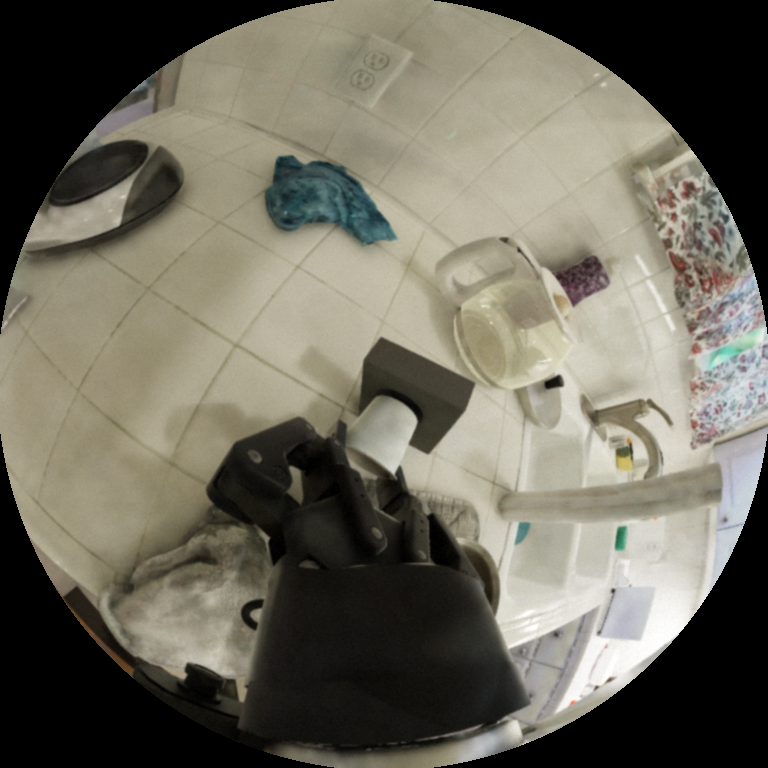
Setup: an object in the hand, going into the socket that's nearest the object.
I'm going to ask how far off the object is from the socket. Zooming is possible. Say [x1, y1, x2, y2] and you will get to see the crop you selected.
[320, 340, 460, 480]
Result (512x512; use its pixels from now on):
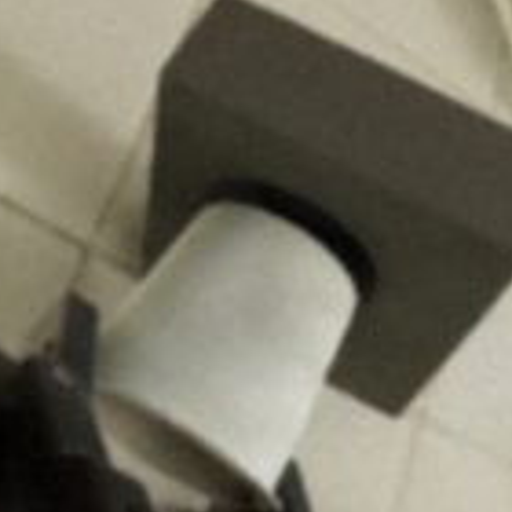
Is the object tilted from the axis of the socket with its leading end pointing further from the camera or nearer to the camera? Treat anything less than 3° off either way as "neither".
nearer
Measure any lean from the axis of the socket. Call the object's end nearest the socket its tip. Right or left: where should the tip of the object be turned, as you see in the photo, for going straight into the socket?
left
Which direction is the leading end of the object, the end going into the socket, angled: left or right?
right
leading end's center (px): (278, 258)
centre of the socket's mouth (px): (284, 249)
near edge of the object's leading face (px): (298, 223)
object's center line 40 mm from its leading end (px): (173, 425)
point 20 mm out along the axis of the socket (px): (238, 328)
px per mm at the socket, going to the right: 5.0
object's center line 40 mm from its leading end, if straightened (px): (181, 425)
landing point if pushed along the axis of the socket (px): (284, 248)
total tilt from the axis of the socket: 5°
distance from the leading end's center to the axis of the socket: 0.3 mm
